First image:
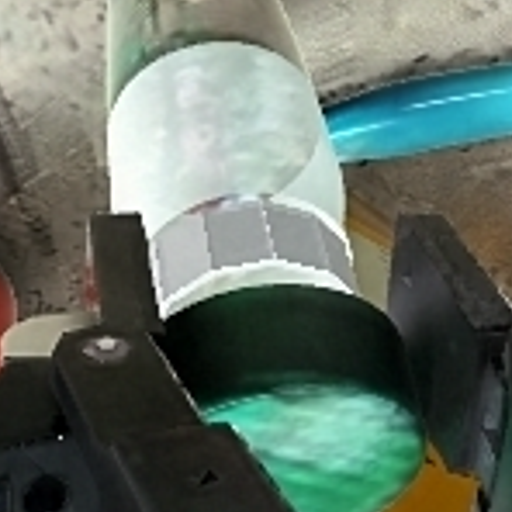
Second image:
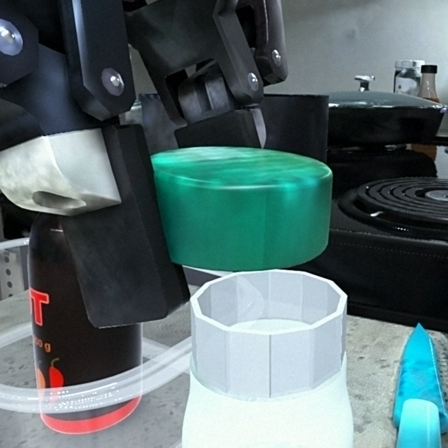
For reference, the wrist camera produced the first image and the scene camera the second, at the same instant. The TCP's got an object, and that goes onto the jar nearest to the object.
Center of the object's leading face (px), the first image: (265,376)
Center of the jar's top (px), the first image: (255,343)
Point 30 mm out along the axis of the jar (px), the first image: (284,495)
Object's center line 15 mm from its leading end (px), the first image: (279,461)
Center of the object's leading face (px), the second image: (237,237)
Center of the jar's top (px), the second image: (269,297)
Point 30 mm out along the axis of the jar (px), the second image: (270,170)
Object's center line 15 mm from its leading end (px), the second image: (240,173)
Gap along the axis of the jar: 0.0139 m
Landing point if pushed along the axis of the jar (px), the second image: (237,293)
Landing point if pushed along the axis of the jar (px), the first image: (252,308)
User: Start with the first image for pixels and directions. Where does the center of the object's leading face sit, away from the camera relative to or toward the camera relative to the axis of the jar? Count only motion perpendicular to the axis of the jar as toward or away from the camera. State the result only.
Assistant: Toward
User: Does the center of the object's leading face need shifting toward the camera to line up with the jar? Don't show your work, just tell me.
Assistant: No
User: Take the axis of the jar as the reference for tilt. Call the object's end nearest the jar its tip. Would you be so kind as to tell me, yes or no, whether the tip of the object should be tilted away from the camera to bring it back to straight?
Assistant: Yes
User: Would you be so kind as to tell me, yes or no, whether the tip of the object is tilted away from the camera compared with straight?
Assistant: No
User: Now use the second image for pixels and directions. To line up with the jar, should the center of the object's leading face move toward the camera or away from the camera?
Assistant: Toward
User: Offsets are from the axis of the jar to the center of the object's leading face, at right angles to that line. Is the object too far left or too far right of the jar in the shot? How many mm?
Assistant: Left, 7.4 mm
